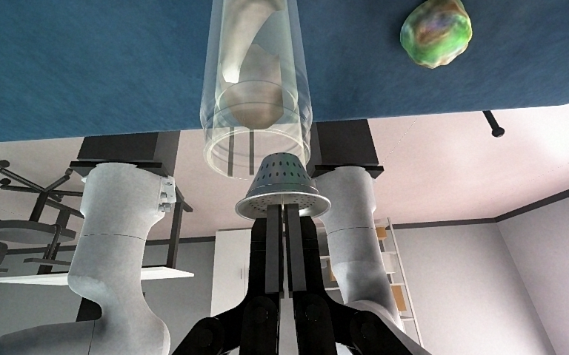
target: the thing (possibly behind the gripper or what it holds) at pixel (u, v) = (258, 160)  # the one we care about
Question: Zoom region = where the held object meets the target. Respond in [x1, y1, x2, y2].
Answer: [110, 30, 380, 300]
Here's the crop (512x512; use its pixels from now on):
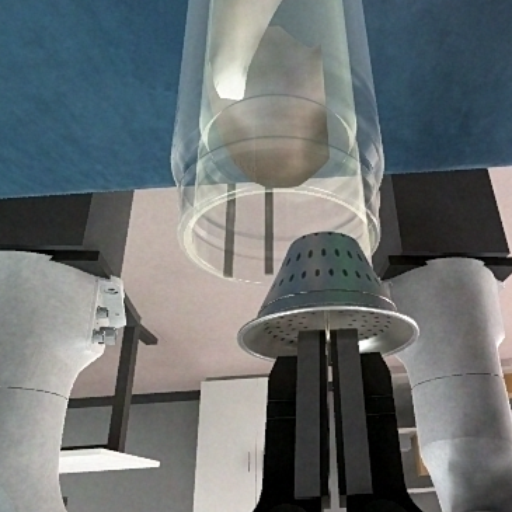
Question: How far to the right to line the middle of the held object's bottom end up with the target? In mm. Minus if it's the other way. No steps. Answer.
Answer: -12.0
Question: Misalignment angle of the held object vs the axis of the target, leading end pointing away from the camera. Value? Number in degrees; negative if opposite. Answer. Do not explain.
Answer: 0
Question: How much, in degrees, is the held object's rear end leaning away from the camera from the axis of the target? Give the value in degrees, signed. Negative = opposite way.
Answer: 0
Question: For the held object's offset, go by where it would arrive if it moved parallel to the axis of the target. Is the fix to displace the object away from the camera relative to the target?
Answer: No
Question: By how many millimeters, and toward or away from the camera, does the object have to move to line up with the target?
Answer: 1.9 mm toward the camera.
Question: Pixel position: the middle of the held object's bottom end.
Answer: [324, 250]
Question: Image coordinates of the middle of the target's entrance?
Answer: [281, 247]
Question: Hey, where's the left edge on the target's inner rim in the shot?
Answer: [191, 250]
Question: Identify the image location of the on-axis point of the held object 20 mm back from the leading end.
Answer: [327, 316]
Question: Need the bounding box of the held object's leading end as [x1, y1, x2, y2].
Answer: [287, 230, 361, 267]
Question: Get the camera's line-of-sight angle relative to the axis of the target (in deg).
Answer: 60°
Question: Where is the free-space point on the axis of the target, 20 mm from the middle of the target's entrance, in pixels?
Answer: [282, 313]
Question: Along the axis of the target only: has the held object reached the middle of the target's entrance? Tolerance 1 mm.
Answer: yes
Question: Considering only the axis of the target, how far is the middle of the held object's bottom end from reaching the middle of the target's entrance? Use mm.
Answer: 0.4 mm
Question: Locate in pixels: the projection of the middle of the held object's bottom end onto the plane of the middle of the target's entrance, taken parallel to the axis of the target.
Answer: [324, 249]
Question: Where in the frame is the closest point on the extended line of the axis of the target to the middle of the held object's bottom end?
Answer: [281, 248]
